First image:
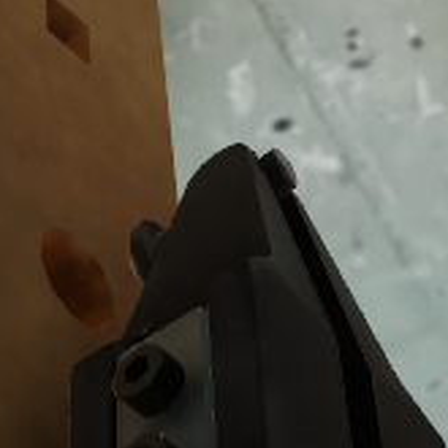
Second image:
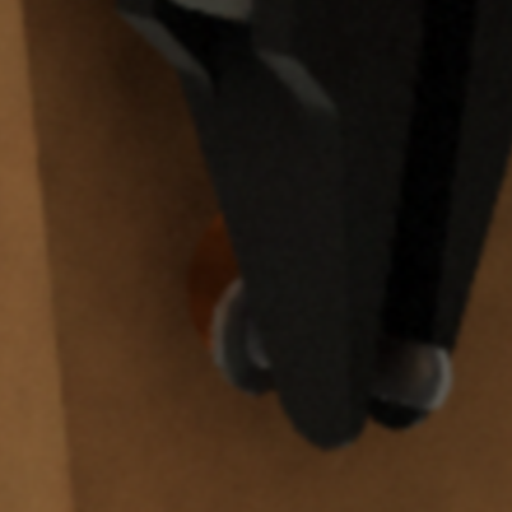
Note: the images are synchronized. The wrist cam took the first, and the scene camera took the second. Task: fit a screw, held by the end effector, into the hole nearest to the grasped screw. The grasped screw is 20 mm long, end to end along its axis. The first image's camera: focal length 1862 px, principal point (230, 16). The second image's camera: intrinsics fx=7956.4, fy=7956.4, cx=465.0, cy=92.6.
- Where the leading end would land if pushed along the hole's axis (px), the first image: (109, 294)
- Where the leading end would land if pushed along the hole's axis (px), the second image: (194, 315)
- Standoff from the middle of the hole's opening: 5 mm

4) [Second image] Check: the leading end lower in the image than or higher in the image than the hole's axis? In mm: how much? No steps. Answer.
Lower, 3 mm

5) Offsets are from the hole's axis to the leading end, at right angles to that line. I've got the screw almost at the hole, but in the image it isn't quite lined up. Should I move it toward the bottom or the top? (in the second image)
top
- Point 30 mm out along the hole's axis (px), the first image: (304, 130)

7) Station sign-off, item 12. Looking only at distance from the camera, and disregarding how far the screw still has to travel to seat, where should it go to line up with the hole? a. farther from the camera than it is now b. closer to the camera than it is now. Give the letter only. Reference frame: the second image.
a

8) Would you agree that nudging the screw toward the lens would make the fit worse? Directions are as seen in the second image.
Yes
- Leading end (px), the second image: (240, 327)
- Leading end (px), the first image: (145, 270)
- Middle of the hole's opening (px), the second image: (241, 281)
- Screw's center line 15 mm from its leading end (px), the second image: (376, 365)
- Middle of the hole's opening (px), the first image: (77, 278)

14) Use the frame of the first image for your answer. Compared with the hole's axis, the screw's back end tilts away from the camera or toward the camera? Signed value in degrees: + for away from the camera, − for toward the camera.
0
